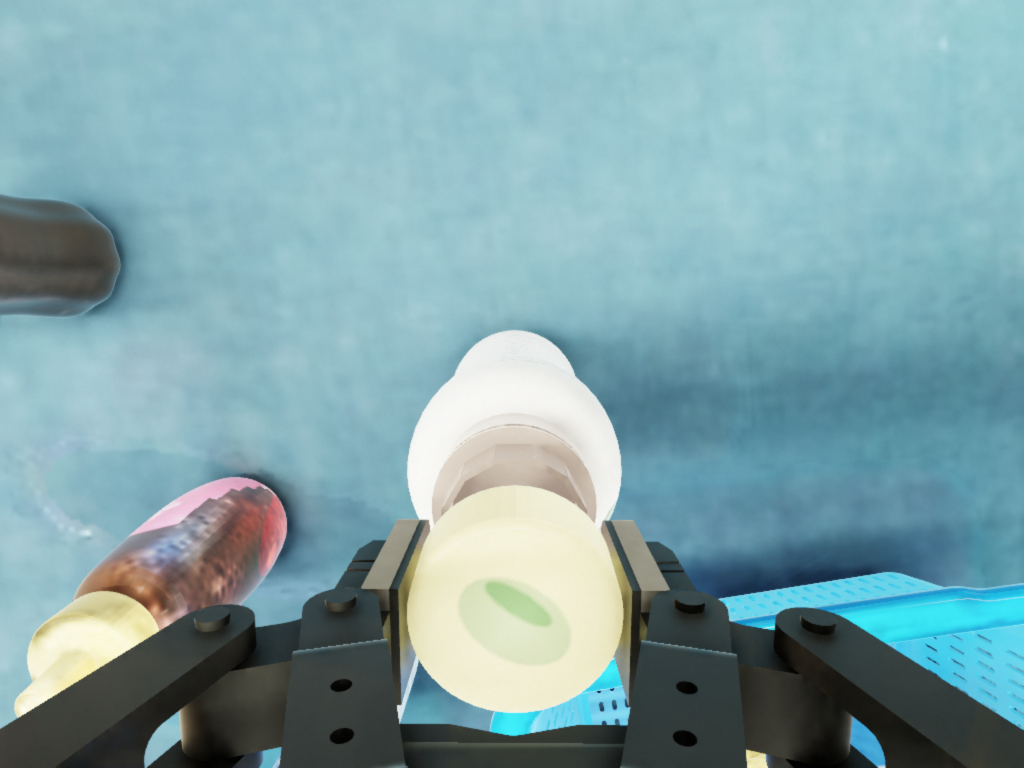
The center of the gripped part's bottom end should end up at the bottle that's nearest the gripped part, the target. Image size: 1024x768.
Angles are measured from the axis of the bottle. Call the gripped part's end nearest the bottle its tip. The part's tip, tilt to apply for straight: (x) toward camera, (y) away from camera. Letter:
y
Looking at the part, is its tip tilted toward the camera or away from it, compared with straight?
toward
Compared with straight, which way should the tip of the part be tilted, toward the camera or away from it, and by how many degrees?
Away from the camera, 5°
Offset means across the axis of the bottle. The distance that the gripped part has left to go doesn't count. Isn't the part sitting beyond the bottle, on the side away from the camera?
Yes
